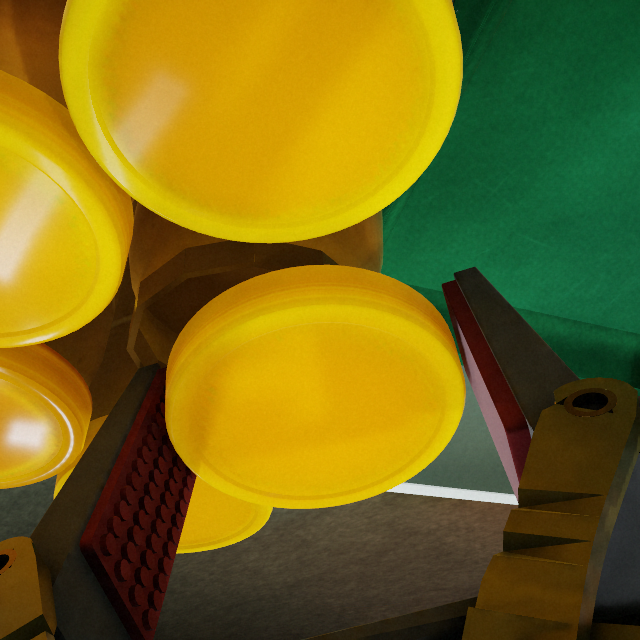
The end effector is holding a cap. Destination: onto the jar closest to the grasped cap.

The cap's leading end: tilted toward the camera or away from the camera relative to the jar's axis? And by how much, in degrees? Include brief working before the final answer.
Leading end at (313, 382)
10 mm back along its center line: (318, 419)
If it were straight, that would be at (315, 424)
The difference has a component of 4.6 px toward the camera
At about 2.82 px/mm, that's 4.6 / 2.82 = 1.6 mm
Its back end leans asin(1.6 / 10) = 9° that way, so its leading end points away from the camera
=> Away, 9°

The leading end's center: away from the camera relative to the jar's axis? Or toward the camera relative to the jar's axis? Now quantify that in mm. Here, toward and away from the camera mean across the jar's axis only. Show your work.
Leading end at (313, 382), jar at (252, 350)
Gap along the axis ≈ 9.6 mm
Pushed straight on, it lands at (311, 346)
Its miss has a component of 3.2 px toward the camera
Scale that way ≈ 2.94 px/mm
Offset = 3.2 / 2.94 = 1.1 mm
=> Toward, 1.1 mm

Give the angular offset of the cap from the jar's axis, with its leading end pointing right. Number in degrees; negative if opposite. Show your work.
Leading end at (313, 382)
10 mm back along its center line: (318, 419)
If it were straight, that would be at (315, 424)
The difference has a component of 2.2 px right
At about 5.16 px/mm, that's 2.2 / 5.16 = 0.4 mm
Its back end leans asin(0.4 / 10) = 2° that way, so its leading end points left
=> -2
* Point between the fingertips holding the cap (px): (318, 361)
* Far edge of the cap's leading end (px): (312, 473)
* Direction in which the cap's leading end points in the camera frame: [-0.10, -0.64, 0.76]
